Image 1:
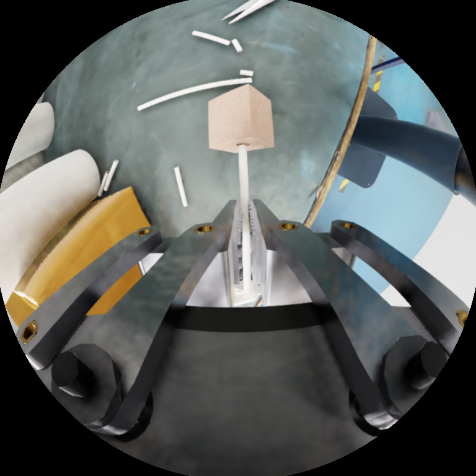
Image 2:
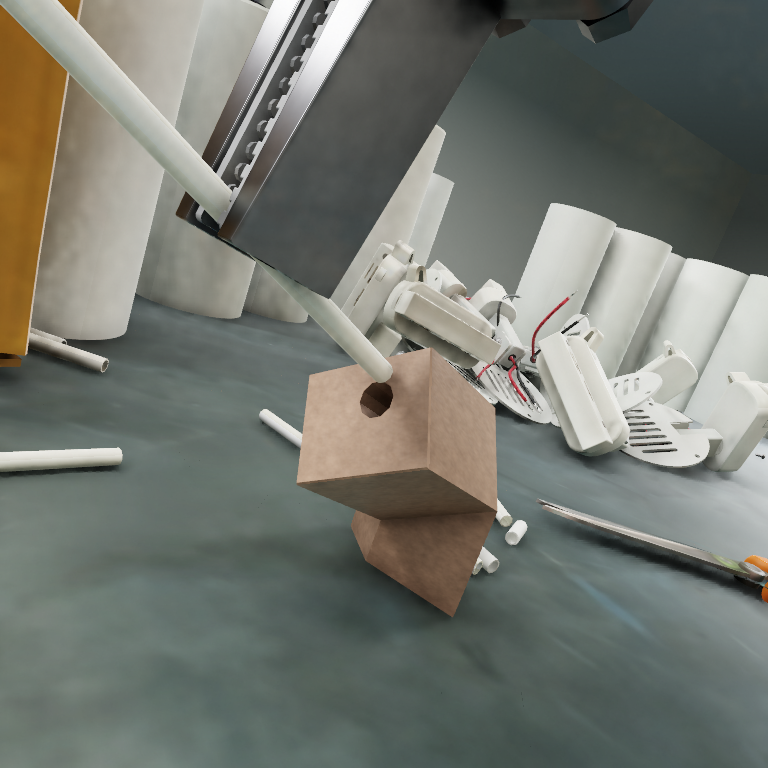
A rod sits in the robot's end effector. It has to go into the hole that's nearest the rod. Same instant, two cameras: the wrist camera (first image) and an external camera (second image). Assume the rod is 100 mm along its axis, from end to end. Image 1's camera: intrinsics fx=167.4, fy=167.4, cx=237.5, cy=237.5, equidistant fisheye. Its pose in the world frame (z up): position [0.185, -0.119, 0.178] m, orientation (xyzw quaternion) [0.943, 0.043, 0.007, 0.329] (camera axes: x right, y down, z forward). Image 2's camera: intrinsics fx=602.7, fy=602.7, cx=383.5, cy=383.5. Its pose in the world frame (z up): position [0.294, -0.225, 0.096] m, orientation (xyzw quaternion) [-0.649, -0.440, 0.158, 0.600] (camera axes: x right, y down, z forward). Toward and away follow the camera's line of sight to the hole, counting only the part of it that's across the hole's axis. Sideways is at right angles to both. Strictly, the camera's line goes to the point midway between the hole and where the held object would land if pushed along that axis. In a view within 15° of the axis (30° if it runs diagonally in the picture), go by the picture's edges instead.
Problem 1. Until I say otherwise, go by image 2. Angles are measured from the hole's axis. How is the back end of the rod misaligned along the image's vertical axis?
Tilted up
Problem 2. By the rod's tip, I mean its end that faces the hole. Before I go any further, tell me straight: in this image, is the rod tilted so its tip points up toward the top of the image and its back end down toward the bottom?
No
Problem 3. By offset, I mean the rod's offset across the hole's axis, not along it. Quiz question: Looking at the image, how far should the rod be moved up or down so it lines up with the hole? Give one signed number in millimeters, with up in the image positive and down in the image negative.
-6.0 mm
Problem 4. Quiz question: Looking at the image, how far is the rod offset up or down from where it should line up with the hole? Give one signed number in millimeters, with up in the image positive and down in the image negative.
+6.0 mm
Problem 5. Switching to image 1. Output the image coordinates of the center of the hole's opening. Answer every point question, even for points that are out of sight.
(242, 144)
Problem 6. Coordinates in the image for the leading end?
(242, 146)
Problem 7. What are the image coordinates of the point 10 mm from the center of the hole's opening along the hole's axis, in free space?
(243, 158)
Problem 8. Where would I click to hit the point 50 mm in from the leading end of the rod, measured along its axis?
(245, 221)
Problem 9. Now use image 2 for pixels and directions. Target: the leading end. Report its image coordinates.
(383, 373)
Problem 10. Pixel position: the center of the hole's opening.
(376, 399)
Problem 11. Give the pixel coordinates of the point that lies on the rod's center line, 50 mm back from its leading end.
(253, 236)
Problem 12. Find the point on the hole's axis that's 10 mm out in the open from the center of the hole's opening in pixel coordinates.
(353, 383)
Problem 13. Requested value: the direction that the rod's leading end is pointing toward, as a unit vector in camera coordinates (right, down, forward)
[0.45, 0.46, 0.76]
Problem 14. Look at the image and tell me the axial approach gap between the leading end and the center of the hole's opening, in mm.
2.6 mm
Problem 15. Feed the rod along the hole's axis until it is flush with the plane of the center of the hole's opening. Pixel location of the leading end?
(388, 377)
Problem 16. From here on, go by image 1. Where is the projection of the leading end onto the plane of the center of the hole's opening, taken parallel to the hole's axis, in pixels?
(242, 142)
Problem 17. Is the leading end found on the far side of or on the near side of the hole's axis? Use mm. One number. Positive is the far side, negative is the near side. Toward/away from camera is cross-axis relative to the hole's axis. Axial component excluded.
-6.0
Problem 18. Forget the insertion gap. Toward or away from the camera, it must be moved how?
Away from the camera
